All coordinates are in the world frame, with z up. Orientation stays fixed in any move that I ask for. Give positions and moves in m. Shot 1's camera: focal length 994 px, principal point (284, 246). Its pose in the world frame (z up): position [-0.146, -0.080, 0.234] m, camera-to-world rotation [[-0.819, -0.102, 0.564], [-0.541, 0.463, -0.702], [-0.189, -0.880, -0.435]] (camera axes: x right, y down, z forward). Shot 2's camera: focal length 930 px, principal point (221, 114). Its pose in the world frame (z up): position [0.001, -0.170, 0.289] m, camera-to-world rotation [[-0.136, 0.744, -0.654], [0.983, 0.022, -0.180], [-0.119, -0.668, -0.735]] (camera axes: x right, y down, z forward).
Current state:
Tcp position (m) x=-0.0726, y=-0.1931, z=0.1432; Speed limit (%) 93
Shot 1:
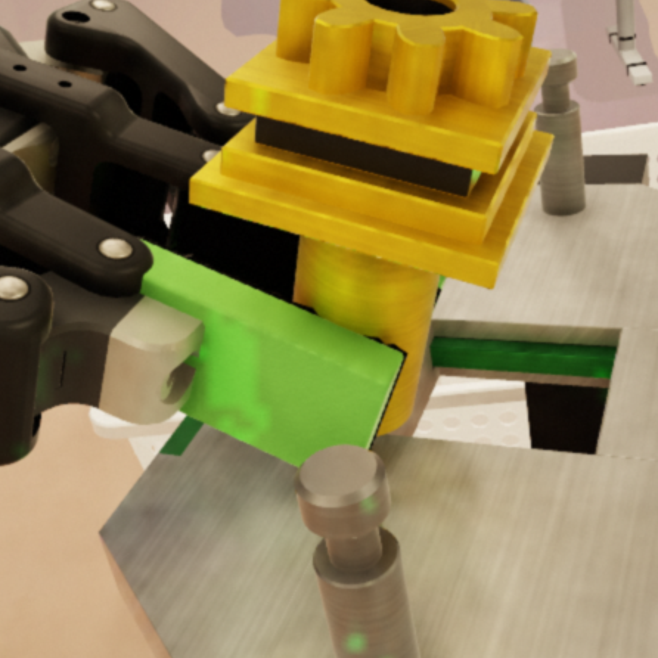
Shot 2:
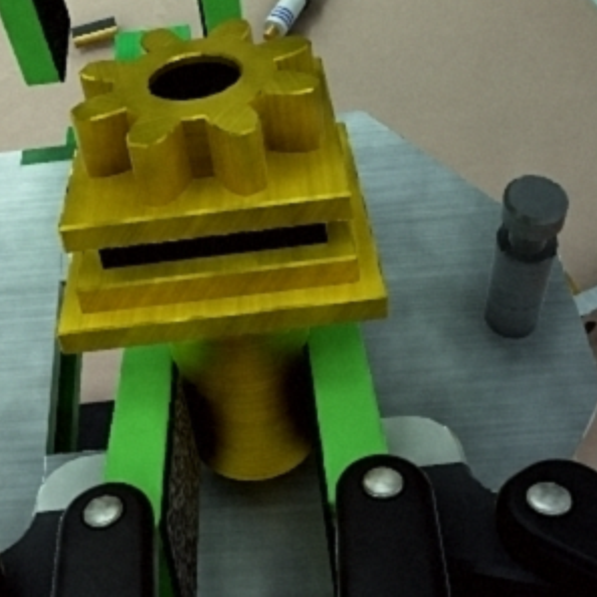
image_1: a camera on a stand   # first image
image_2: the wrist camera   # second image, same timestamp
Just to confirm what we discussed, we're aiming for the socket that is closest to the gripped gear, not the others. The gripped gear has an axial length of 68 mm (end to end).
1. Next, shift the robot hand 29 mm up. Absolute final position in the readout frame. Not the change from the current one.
x=-0.0726, y=-0.1931, z=0.1722
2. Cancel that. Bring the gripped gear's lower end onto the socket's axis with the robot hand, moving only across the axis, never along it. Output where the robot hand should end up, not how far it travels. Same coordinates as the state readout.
x=-0.0894, y=-0.2170, z=0.1432
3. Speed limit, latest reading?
93%
